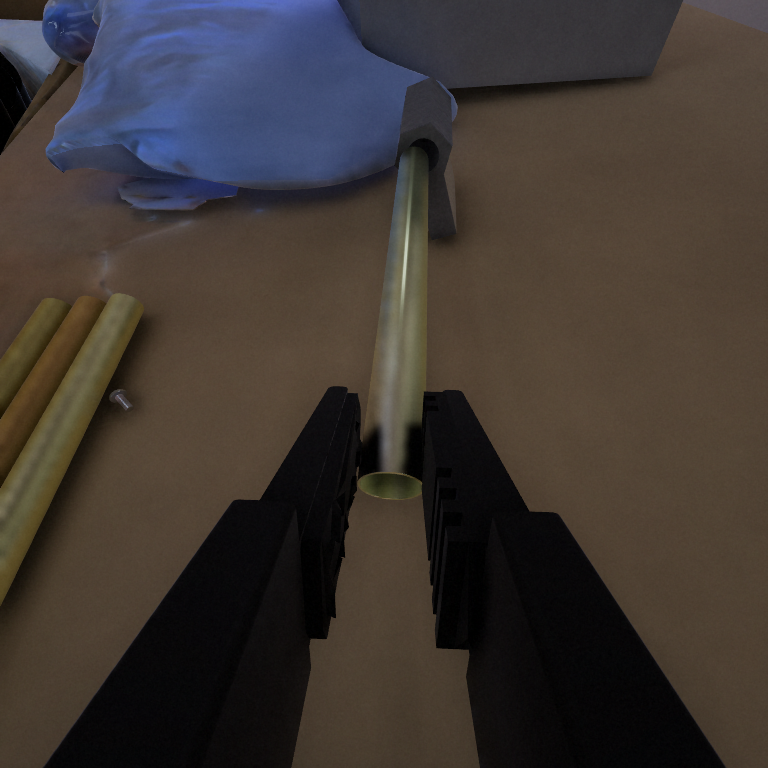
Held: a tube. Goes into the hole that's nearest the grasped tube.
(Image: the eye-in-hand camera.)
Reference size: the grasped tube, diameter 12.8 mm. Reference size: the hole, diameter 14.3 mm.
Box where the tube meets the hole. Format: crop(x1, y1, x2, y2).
crop(340, 130, 470, 260)
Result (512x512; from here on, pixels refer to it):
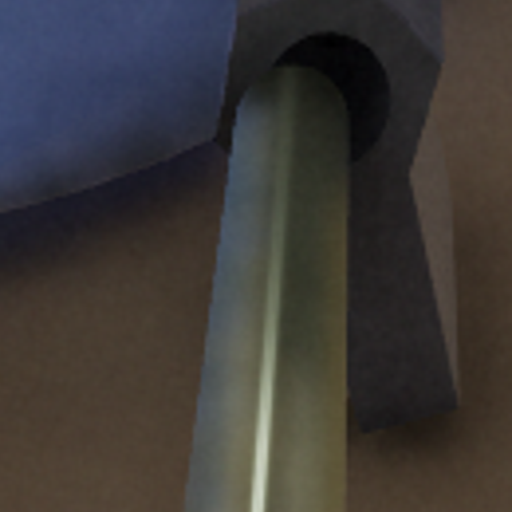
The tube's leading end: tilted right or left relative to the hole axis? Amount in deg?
Left, 1°
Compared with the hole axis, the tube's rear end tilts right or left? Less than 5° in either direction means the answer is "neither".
neither
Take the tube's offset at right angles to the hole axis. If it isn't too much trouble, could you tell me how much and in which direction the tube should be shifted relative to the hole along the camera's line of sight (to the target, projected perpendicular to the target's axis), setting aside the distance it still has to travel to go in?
1.7 mm toward the camera
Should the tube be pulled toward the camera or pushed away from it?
pulled
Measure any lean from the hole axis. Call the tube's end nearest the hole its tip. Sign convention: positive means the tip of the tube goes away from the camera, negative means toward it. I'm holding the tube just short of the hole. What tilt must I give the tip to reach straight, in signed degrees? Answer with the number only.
-4
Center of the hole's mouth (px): [325, 104]
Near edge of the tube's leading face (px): [296, 64]
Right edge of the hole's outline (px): [390, 107]
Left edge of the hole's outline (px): [261, 101]
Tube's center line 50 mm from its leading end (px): [275, 353]
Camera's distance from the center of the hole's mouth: 19.1 cm
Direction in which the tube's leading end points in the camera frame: [0.08, -0.78, 0.62]
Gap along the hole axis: 2.3 mm
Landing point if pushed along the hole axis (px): [292, 119]
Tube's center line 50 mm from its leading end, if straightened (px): [268, 392]
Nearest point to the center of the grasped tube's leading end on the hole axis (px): [325, 114]
